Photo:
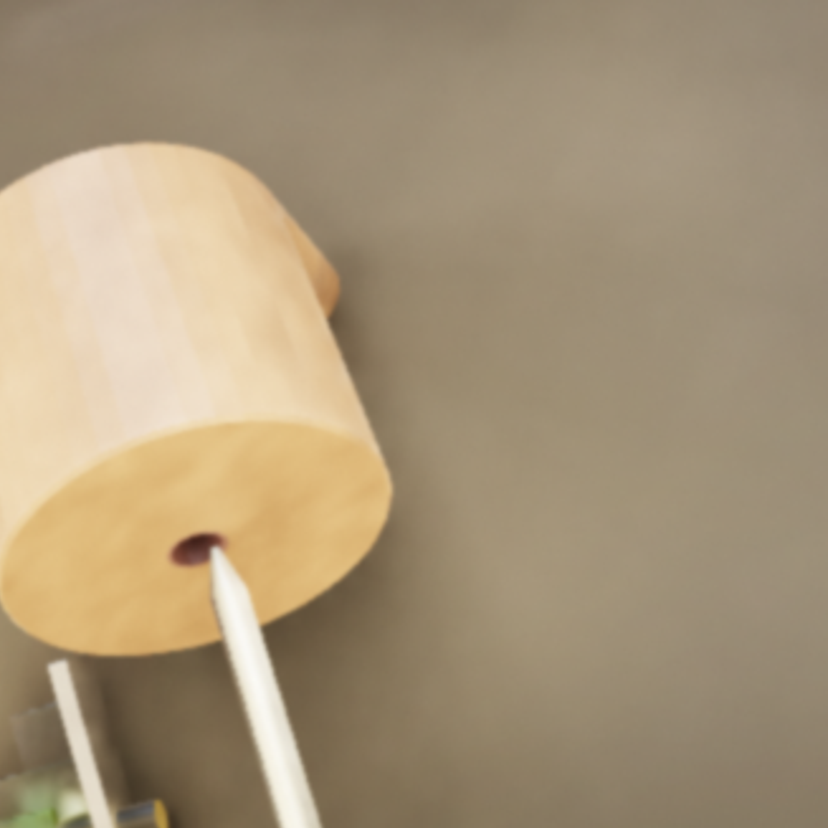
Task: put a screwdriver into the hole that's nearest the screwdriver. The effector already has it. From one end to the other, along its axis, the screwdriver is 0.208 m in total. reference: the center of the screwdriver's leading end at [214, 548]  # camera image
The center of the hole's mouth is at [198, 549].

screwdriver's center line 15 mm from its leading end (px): [251, 669]
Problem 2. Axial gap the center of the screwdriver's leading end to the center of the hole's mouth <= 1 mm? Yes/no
yes
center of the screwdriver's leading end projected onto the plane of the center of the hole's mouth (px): [213, 545]
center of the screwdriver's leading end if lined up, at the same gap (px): [199, 553]
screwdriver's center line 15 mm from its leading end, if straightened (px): [251, 664]
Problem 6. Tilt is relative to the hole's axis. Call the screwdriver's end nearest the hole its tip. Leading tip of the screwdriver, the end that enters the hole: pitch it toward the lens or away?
Away
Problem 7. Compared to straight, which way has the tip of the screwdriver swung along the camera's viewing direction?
Toward the camera
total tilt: 4°
